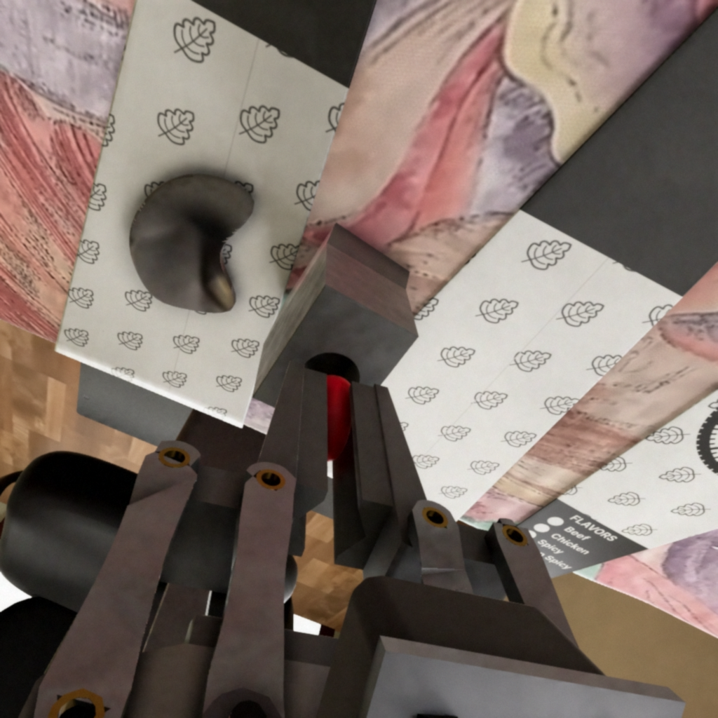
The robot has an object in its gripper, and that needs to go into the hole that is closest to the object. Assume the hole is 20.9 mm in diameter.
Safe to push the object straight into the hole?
Yes. It's lined up and straight, so guide it straight in.
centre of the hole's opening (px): (330, 378)
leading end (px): (331, 393)
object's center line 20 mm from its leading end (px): (329, 431)
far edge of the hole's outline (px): (330, 402)
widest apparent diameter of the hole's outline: 60 px
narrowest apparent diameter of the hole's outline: 50 px
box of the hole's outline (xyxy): [300, 352, 359, 402]
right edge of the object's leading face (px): (353, 393)
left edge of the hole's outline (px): (300, 377)
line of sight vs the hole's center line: 33°
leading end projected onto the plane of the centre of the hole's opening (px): (331, 376)
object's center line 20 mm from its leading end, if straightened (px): (330, 431)
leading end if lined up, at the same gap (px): (330, 394)
